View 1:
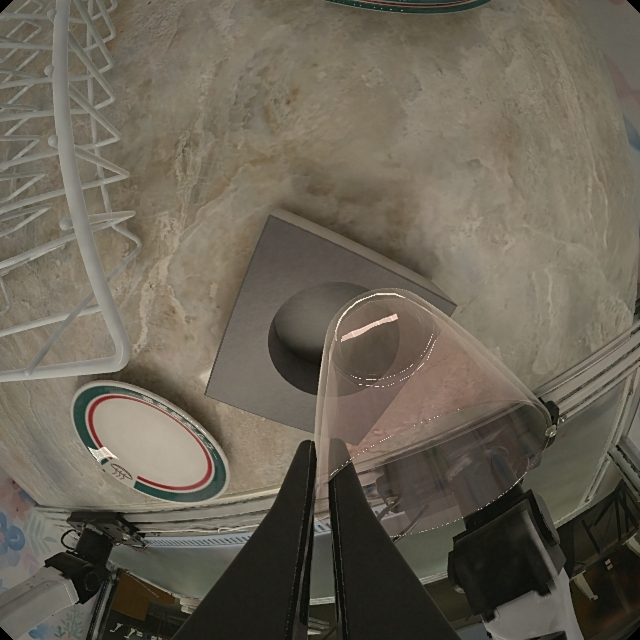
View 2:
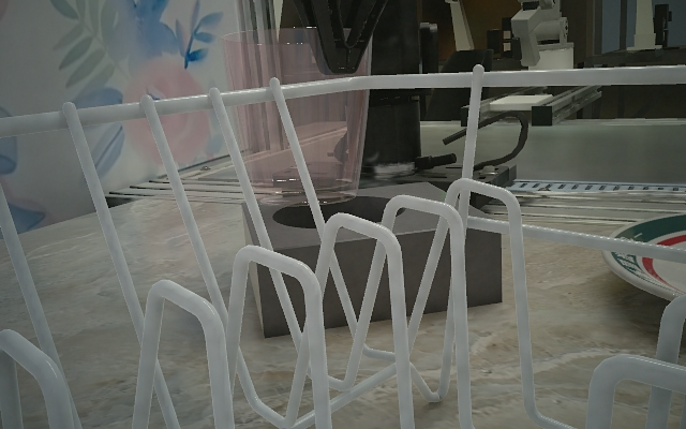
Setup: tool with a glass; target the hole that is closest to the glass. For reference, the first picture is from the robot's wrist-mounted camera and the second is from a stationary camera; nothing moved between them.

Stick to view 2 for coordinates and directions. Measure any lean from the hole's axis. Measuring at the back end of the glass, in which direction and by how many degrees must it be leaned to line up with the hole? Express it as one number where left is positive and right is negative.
+2°

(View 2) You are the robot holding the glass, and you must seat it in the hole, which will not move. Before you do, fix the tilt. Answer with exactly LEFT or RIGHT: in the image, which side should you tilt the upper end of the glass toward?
LEFT

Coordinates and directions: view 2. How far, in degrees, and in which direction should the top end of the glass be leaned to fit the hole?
2° to the left

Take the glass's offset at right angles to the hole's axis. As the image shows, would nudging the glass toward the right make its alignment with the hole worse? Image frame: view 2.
No

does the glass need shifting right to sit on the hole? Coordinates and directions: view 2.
yes

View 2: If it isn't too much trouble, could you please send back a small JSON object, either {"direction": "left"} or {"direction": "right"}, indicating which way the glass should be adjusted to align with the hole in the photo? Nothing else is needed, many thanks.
{"direction": "right"}

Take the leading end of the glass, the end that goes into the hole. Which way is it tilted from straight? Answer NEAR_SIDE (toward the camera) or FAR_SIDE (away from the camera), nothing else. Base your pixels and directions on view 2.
NEAR_SIDE

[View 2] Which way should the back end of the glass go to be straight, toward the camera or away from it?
Toward the camera, by 5°.

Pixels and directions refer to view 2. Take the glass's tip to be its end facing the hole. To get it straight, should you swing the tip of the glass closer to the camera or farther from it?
farther

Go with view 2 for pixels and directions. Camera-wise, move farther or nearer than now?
Nearer

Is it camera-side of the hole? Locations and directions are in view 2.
No.
